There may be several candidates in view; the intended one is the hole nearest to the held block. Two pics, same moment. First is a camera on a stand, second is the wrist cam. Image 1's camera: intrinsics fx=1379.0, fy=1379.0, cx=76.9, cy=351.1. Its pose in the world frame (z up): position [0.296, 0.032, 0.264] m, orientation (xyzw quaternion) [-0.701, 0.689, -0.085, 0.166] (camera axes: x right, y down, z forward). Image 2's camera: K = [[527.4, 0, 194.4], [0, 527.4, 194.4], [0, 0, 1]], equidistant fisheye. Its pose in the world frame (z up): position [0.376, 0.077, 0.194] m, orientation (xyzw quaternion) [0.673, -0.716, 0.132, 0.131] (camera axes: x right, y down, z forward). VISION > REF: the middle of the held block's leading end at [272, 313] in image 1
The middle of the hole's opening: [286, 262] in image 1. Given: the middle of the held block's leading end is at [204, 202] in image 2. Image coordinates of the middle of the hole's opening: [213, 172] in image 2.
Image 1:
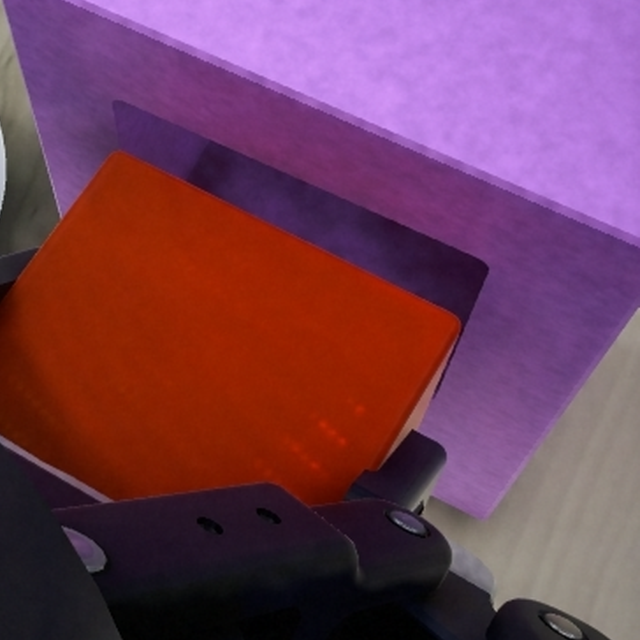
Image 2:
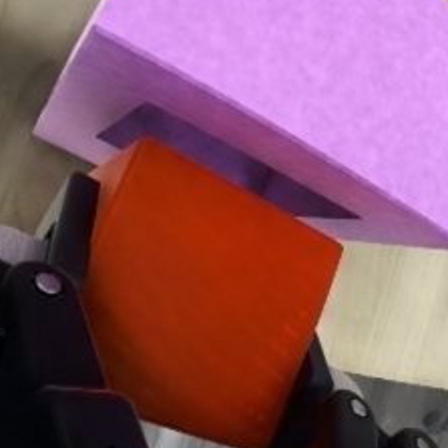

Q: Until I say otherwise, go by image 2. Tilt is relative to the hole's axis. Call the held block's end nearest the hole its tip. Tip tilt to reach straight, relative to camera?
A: 6.5° toward the camera.
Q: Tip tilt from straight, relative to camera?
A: 6.5° away from the camera.
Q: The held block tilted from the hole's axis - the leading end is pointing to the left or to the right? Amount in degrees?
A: Left, 0.4°
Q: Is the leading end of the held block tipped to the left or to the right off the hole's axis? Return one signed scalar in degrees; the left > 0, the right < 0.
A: 0.4
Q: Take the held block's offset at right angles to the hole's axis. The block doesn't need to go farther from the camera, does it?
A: No, it doesn't.
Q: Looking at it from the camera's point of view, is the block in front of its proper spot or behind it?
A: behind
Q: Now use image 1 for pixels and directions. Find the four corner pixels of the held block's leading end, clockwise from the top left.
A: [118, 138], [470, 312], [403, 462], [126, 314]
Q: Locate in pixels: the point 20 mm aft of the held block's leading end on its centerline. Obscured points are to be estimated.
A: [204, 420]
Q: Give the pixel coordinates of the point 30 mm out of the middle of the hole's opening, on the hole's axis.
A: [189, 433]
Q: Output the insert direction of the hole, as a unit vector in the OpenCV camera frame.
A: [0.50, -0.83, 0.25]
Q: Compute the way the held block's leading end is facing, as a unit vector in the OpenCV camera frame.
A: [0.54, -0.77, 0.34]
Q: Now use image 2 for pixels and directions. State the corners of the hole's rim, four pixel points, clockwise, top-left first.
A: [93, 136], [148, 100], [365, 219], [252, 214]
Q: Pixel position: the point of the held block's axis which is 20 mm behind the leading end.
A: [173, 277]
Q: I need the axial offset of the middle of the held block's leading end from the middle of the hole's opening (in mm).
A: 7.4 mm
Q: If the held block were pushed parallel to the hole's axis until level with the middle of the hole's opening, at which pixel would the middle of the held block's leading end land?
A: [215, 175]
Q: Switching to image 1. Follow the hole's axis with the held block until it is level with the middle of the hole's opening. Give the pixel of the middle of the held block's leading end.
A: [295, 272]
